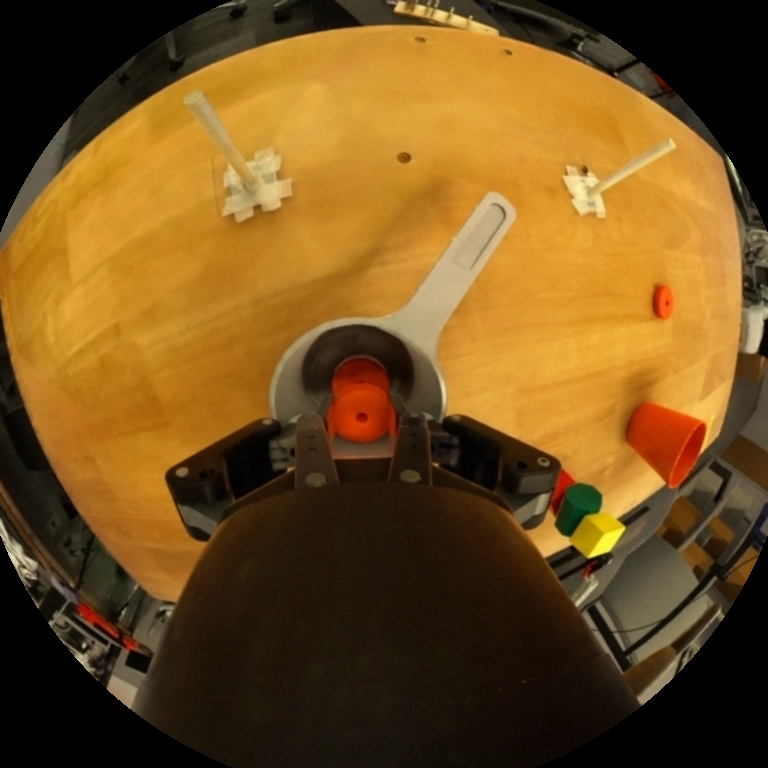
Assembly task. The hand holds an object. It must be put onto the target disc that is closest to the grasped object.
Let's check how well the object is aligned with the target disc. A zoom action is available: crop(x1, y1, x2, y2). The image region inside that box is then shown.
crop(250, 310, 420, 480)
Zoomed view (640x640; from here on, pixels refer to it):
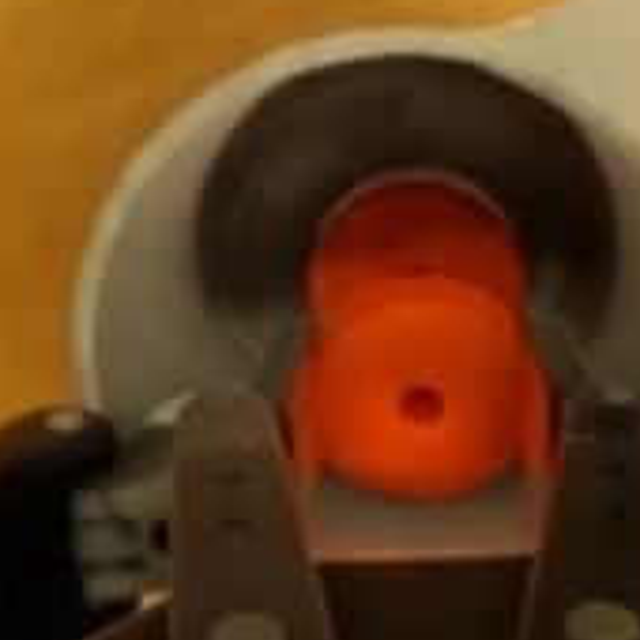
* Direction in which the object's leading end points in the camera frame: [-0.09, -0.43, 0.90]
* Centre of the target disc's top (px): [416, 288]
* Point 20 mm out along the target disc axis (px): [419, 333]
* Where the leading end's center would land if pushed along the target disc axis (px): [417, 356]
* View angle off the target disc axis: 19.3°
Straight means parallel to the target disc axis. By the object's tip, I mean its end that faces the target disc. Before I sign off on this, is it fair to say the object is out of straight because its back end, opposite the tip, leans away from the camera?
Yes
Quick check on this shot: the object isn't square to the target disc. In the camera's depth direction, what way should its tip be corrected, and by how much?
Away from the camera, 6.6°
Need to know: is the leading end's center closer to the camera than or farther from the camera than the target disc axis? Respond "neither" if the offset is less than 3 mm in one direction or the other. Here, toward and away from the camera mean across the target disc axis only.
Farther
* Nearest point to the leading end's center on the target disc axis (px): [417, 304]
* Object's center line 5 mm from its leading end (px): [419, 390]
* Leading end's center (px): [418, 374]
